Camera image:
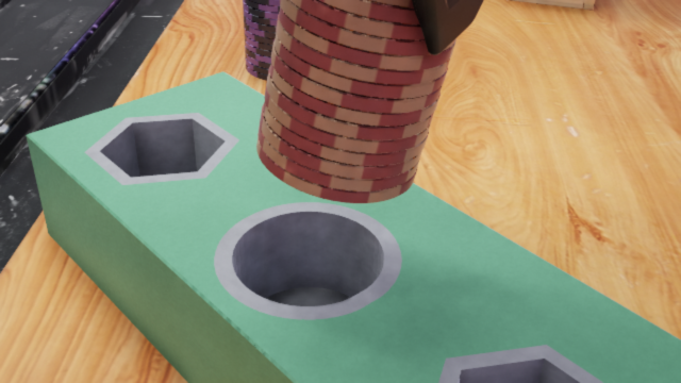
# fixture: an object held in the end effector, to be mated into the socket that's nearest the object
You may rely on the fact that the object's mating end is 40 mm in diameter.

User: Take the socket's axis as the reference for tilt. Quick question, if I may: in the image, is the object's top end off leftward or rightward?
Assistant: It is off 10° rightward.
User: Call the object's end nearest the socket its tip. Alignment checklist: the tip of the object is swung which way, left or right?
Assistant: left
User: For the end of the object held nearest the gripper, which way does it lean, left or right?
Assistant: right
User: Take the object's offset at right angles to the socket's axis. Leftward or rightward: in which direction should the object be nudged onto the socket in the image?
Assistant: Leftward
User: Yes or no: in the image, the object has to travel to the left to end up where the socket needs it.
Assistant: Yes
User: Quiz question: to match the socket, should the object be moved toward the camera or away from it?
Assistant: Away from it
